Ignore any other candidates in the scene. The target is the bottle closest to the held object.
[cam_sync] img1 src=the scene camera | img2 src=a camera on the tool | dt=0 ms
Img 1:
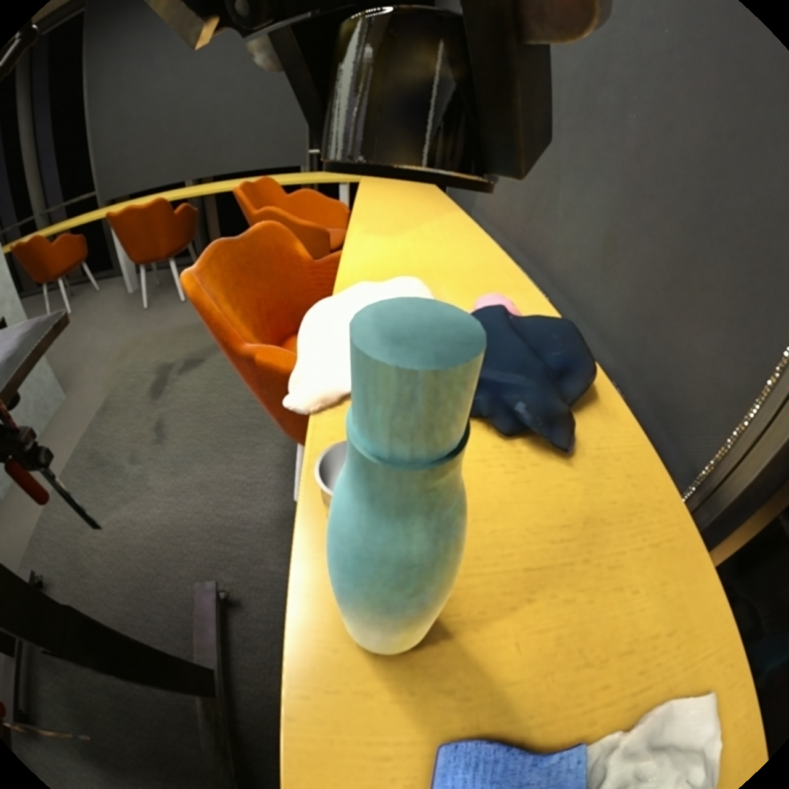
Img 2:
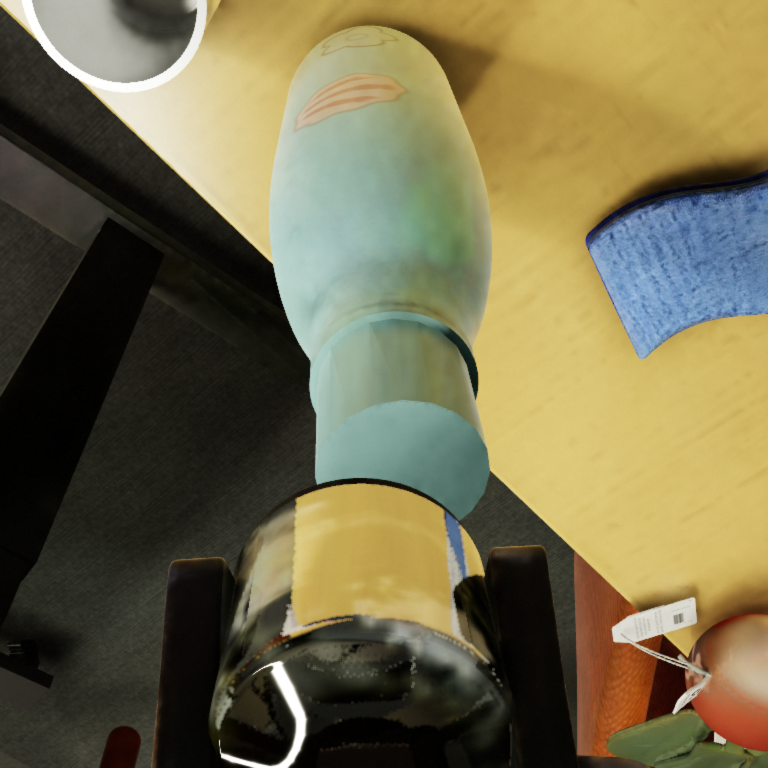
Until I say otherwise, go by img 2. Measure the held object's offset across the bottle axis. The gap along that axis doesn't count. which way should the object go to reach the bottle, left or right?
right
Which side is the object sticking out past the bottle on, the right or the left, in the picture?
left
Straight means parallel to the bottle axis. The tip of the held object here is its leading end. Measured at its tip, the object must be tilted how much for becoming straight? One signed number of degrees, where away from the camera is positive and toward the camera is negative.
-6.0°
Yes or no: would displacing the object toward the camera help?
No
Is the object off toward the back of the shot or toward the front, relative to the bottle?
Toward the front
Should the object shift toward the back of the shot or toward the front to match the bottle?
Toward the back
